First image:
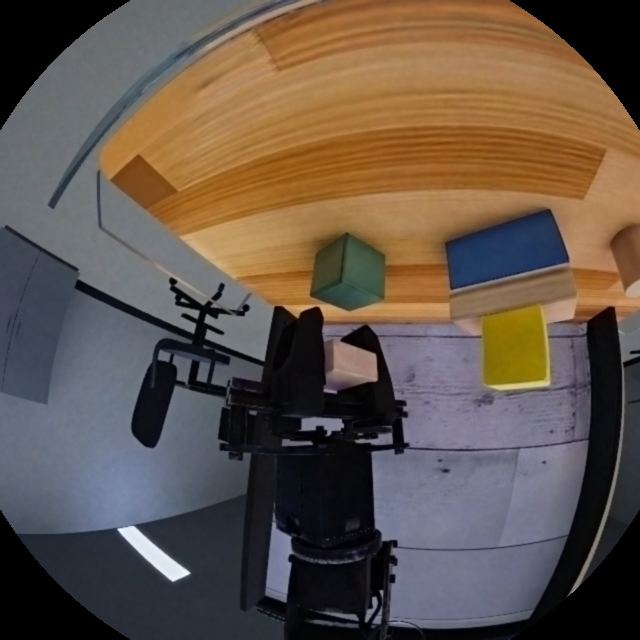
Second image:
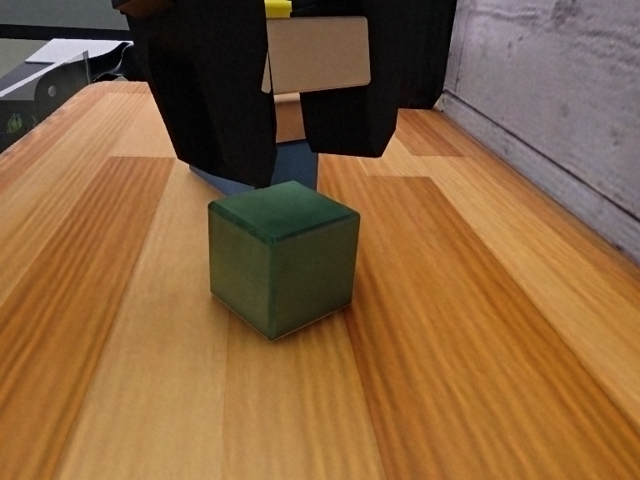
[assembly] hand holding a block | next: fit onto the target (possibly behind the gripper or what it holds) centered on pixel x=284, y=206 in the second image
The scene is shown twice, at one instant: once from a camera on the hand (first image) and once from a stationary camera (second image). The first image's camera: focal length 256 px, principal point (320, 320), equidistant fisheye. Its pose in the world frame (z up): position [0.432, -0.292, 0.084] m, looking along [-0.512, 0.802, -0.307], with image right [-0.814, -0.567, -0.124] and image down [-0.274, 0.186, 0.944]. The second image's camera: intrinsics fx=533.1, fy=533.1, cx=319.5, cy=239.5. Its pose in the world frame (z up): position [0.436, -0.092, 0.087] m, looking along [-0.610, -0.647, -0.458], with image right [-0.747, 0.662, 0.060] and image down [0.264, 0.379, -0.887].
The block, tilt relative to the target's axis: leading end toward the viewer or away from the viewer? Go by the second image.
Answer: Toward
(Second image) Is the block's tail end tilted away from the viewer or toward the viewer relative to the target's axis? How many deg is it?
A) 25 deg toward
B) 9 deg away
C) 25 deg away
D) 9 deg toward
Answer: B
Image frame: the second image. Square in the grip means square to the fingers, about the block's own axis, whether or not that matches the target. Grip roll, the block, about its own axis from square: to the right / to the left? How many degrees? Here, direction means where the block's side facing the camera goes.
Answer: Left, 8 deg
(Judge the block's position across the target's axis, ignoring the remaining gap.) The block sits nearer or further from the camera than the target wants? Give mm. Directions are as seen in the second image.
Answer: Nearer, 2.7 mm.
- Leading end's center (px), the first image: (334, 354)
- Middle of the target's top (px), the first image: (346, 298)
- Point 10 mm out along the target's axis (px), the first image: (344, 316)
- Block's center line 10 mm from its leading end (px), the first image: (335, 373)
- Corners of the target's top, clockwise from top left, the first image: (308, 296), (341, 280), (385, 301), (349, 312)
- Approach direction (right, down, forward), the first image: [0.12, -0.94, 0.31]
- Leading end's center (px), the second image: (282, 91)
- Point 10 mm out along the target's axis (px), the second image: (285, 170)
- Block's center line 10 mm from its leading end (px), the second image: (278, 45)
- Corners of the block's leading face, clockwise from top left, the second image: (197, 97), (300, 86), (372, 84), (257, 97)
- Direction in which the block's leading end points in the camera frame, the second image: [0.07, 0.95, 0.31]
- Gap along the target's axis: 0.0305 m
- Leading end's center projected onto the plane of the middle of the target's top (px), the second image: (279, 210)
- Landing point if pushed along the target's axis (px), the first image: (340, 297)
